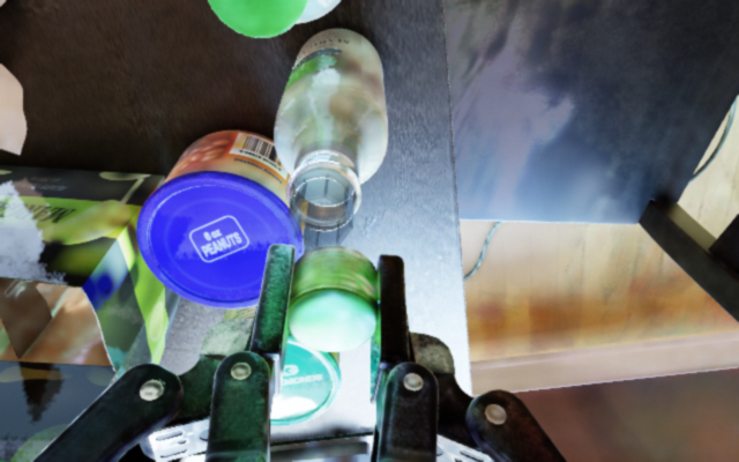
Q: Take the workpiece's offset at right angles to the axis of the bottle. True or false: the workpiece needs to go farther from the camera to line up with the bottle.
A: False

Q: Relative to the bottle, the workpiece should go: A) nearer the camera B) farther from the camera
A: A

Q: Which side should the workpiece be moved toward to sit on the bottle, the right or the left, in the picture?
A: left

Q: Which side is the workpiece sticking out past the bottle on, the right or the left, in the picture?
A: right

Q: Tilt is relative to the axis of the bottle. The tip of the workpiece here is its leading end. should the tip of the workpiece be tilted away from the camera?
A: yes

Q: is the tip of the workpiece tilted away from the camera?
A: no

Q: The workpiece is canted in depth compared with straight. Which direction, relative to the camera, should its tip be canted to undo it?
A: Away from the camera
